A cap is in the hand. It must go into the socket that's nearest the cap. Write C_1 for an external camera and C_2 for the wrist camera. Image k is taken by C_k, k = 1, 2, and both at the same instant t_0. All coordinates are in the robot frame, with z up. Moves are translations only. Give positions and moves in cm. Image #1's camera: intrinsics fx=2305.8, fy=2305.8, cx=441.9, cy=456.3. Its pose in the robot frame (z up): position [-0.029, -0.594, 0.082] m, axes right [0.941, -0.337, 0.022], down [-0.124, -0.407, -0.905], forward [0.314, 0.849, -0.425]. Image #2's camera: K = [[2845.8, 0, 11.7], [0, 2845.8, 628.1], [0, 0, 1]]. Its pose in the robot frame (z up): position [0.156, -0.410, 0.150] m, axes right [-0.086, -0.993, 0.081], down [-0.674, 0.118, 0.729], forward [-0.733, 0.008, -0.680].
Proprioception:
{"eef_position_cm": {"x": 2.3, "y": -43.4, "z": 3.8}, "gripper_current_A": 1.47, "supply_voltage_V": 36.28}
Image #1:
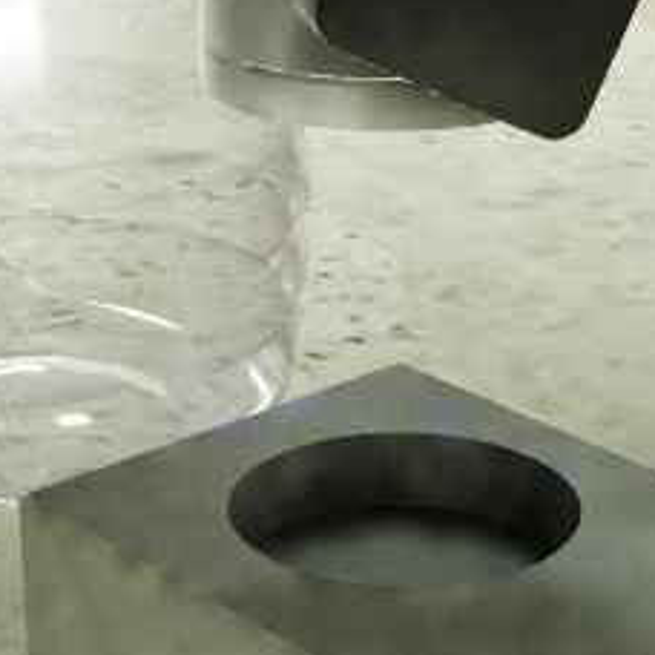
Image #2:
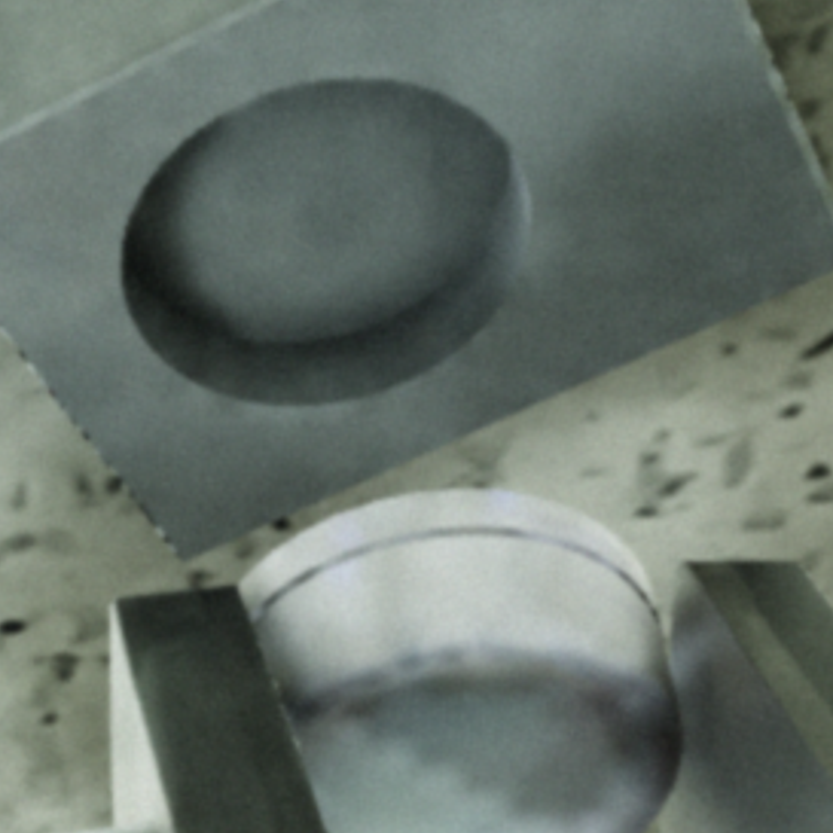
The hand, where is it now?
{"x": 2.3, "y": -43.4, "z": 3.8}

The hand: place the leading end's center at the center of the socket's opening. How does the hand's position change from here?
{"x": 0.2, "y": 0.1, "z": -3.6}

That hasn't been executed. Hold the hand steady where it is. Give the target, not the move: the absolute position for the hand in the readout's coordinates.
{"x": 2.3, "y": -43.4, "z": 3.8}

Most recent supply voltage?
36.28 V
